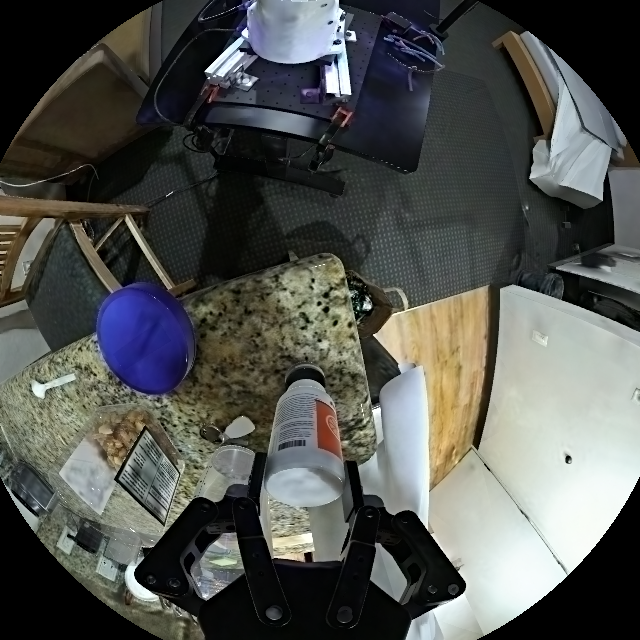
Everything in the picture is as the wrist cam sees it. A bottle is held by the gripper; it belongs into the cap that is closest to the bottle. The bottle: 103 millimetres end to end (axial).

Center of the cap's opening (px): [305, 385]
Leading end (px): [306, 395]
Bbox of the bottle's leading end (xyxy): [286, 379, 326, 411]
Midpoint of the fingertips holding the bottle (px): [305, 462]
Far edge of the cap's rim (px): [308, 400]
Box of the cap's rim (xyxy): [286, 368, 324, 400]
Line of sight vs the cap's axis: 34 degrees
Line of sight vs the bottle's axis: 35 degrees
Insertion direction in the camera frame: [-0.14, -0.31, 0.94]
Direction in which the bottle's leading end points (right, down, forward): [-0.03, -0.30, 0.95]
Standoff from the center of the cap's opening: 1.3 cm
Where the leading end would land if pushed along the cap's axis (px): [305, 388]
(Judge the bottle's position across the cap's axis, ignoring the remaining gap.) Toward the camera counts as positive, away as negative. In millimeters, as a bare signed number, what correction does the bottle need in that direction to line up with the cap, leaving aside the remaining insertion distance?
3
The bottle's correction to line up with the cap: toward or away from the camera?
Toward
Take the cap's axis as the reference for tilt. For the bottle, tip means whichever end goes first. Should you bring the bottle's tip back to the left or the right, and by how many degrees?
The left, 6°
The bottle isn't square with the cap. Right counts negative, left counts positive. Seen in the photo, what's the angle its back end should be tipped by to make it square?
-6°
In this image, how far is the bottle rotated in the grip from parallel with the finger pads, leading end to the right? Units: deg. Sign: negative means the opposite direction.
0
